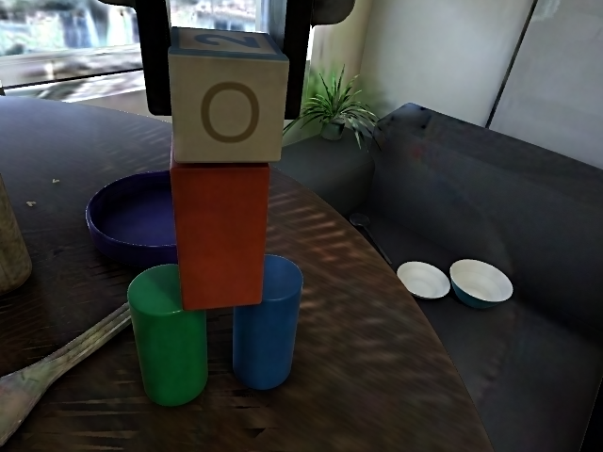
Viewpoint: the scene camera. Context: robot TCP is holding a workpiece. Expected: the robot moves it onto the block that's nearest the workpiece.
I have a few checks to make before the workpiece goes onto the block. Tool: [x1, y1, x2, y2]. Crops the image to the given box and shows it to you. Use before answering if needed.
[80, 0, 320, 240]
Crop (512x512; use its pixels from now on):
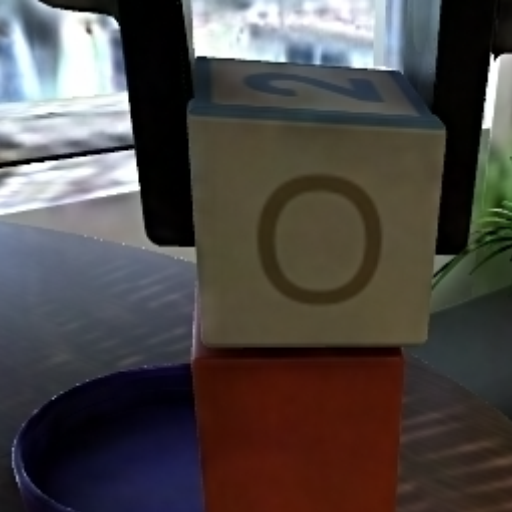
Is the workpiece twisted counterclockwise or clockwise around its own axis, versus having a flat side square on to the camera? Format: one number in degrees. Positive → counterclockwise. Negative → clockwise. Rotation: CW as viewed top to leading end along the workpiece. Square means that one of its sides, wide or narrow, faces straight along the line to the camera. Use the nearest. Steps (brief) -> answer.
Across its leading end, its midline runs from (202, 302) to (408, 304)
Square to the camera, that would run from (202, 298) to (409, 308)
So it's rolled about 5° counterclockwise
Answer: 5
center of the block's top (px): (294, 312)
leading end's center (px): (308, 303)
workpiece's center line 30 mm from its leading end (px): (310, 90)
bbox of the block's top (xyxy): [189, 273, 407, 360]
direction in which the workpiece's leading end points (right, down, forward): [-0.11, 0.81, 0.57]
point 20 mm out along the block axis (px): (293, 179)
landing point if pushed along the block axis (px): (308, 316)
